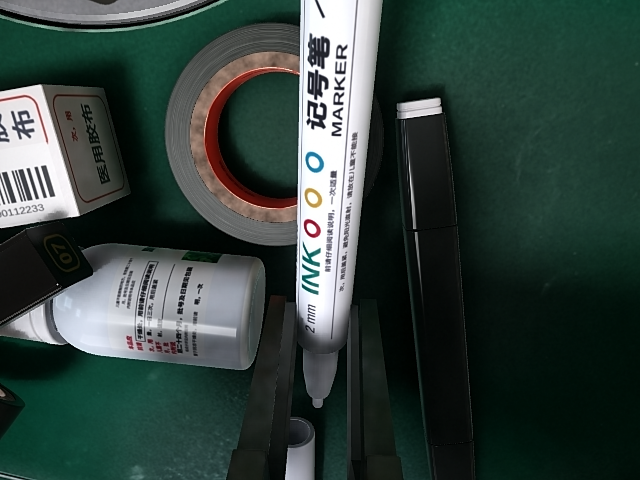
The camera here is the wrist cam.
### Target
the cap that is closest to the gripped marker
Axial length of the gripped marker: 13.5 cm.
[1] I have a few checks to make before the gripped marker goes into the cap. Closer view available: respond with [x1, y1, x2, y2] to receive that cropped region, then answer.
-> [220, 300, 400, 480]
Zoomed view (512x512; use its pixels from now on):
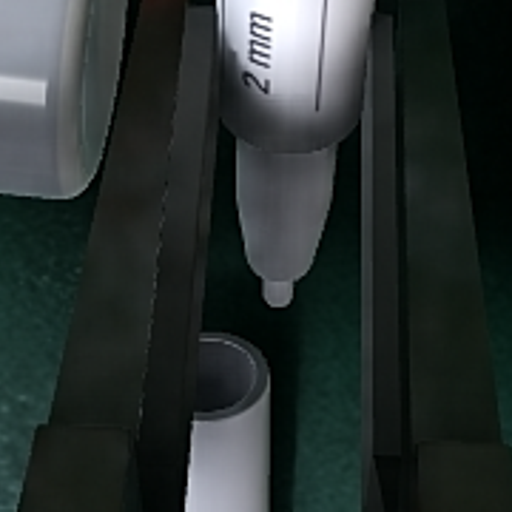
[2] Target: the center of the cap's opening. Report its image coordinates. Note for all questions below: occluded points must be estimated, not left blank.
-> (208, 374)
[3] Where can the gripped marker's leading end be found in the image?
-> (277, 301)
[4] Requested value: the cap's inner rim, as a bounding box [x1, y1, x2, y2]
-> [161, 340, 254, 410]
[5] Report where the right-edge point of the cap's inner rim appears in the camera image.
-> (254, 373)
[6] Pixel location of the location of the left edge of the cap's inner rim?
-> (161, 376)
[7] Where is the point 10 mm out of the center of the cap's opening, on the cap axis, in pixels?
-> (205, 310)
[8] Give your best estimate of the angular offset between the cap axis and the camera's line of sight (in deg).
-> 45.4
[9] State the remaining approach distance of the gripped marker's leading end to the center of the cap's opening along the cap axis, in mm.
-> 16.2 mm
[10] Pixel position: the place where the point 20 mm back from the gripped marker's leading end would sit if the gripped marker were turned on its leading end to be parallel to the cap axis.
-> (276, 154)
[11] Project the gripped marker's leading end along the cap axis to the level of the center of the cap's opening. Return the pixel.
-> (278, 410)
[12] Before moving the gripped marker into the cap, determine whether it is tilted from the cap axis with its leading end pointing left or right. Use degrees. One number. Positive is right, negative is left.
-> -2.0
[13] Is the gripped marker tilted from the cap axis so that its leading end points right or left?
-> left
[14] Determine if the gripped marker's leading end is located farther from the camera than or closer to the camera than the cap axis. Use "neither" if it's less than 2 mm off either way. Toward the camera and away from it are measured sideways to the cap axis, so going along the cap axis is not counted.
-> closer
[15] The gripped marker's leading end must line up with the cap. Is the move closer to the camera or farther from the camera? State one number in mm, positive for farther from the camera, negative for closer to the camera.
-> 5.9
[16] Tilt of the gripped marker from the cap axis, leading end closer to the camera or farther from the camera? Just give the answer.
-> farther
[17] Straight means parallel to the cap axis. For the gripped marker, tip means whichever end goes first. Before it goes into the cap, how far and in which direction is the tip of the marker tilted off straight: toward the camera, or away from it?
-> 12.0° away from the camera
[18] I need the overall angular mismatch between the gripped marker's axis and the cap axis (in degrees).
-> 12.1
